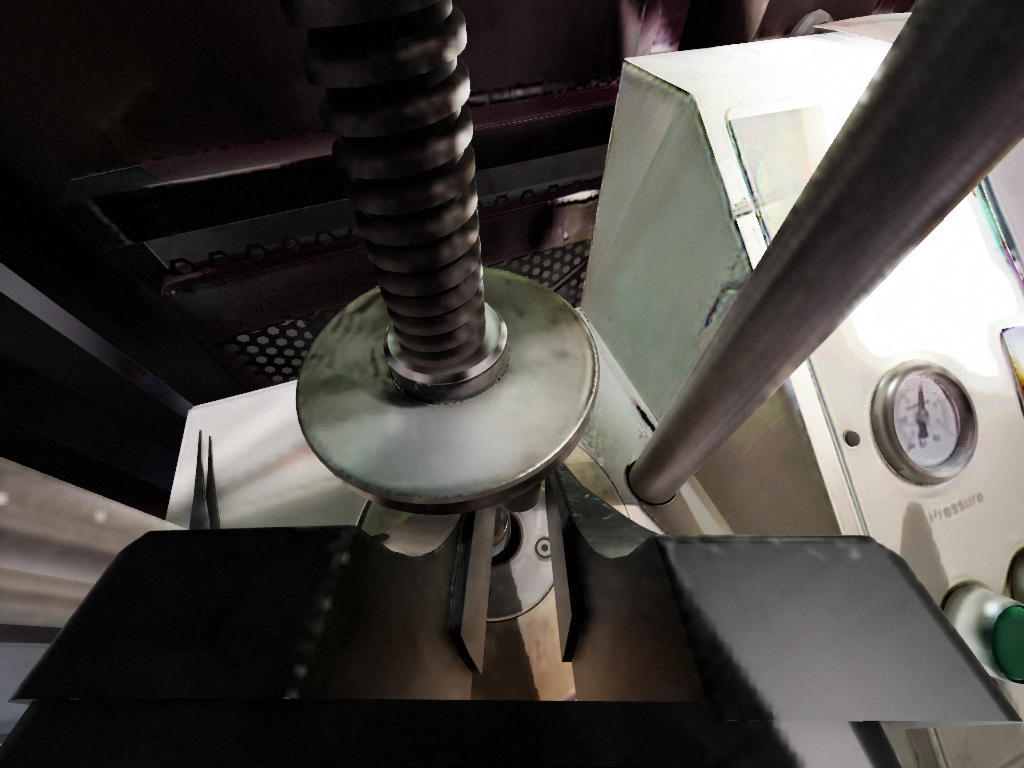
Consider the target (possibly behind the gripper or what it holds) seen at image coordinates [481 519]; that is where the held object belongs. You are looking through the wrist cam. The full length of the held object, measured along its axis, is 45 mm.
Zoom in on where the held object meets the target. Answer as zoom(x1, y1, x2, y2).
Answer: zoom(380, 400, 610, 630)
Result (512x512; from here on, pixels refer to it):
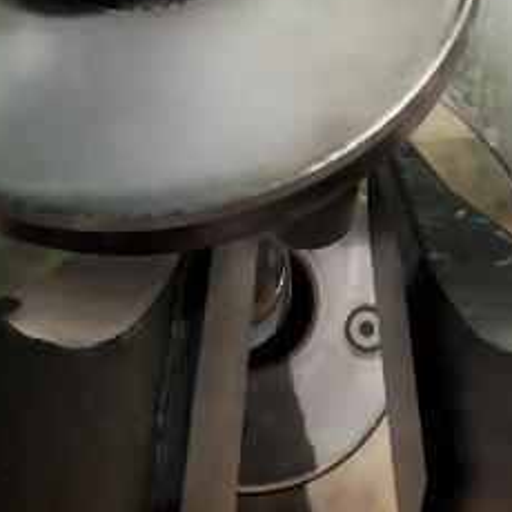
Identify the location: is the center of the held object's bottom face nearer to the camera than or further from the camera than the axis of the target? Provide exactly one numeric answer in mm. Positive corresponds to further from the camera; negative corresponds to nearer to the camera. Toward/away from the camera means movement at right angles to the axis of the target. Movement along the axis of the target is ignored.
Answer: 5.2
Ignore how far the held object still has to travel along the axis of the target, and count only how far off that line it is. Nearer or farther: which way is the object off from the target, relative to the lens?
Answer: Farther
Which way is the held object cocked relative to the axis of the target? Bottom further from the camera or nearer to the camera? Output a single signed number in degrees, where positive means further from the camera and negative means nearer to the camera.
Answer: -8
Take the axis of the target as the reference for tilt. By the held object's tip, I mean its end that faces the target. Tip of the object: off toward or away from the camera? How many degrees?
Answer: Toward, 8°
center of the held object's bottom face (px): [309, 206]
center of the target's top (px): [226, 265]
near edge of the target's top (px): [232, 332]
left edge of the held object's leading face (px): [261, 212]
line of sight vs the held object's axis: 27°
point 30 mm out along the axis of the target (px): [211, 210]
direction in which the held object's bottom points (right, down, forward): [0.02, 0.69, 0.72]
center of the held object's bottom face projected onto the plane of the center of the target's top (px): [309, 225]
